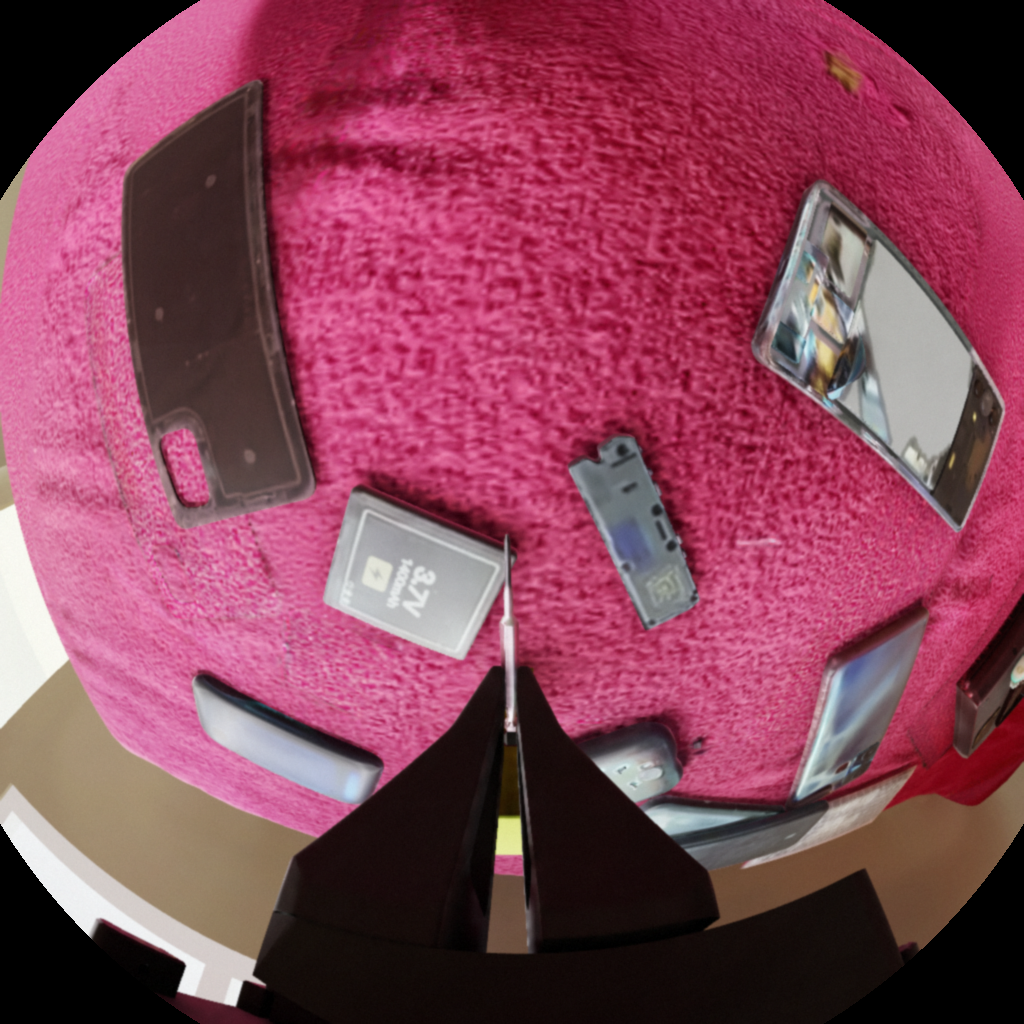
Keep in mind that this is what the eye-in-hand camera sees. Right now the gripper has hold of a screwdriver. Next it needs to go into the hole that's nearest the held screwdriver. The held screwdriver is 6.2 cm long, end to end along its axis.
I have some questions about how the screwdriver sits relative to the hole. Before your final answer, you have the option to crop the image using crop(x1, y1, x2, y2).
crop(450, 660, 570, 780)
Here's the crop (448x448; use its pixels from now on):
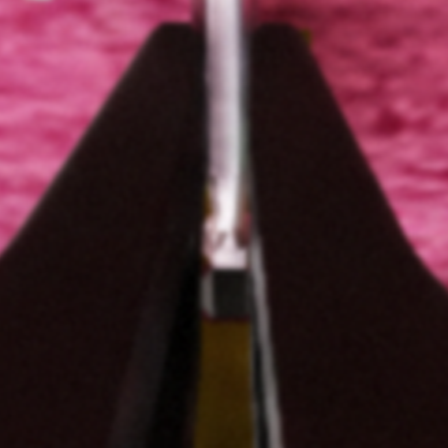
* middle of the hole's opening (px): (228, 292)
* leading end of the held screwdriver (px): (230, 252)
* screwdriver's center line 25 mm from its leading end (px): (223, 25)
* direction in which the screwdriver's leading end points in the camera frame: [0.02, 0.93, 0.36]
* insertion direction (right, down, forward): [0.02, 0.93, 0.36]
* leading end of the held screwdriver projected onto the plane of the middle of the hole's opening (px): (233, 316)

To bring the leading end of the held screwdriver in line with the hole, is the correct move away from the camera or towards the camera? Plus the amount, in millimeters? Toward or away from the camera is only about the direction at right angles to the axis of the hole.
away, 3 mm

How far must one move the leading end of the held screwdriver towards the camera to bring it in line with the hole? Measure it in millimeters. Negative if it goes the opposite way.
-3

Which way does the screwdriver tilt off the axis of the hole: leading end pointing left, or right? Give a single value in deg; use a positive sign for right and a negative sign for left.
0

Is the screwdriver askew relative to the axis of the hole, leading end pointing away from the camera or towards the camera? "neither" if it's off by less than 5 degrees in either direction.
neither
